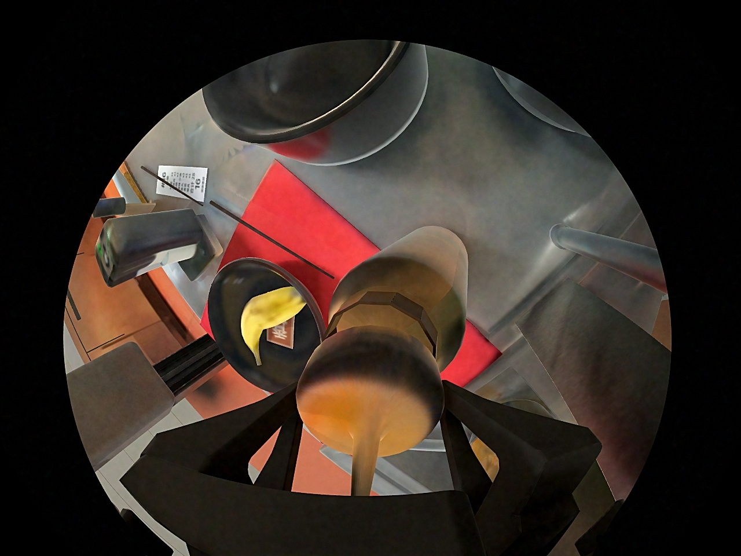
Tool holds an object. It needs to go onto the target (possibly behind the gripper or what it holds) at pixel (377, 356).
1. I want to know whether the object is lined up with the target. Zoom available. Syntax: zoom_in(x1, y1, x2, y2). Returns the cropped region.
zoom_in(220, 260, 500, 540)
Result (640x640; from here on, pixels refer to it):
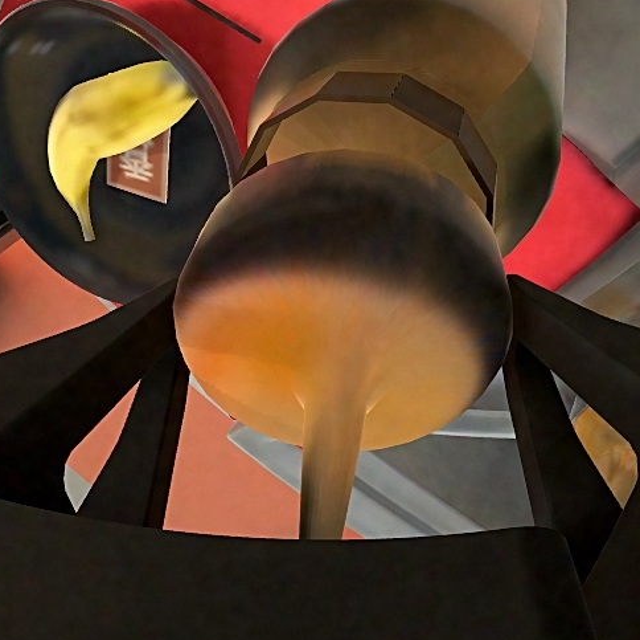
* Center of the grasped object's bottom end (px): [348, 288]
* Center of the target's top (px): [359, 219]
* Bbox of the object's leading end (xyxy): [195, 149, 501, 393]
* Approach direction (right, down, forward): [0.26, -0.25, 0.93]
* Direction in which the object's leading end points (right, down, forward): [0.01, -0.26, 0.97]
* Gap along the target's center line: 10.1 mm
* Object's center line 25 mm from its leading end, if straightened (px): [310, 372]
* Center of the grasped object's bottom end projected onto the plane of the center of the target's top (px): [361, 261]
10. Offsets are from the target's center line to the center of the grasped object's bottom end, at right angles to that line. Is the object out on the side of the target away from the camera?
Yes
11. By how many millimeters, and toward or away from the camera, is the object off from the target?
9.5 mm away from the camera.
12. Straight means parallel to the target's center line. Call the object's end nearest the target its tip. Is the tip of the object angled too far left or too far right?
Too far left
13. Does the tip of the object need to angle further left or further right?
Further right
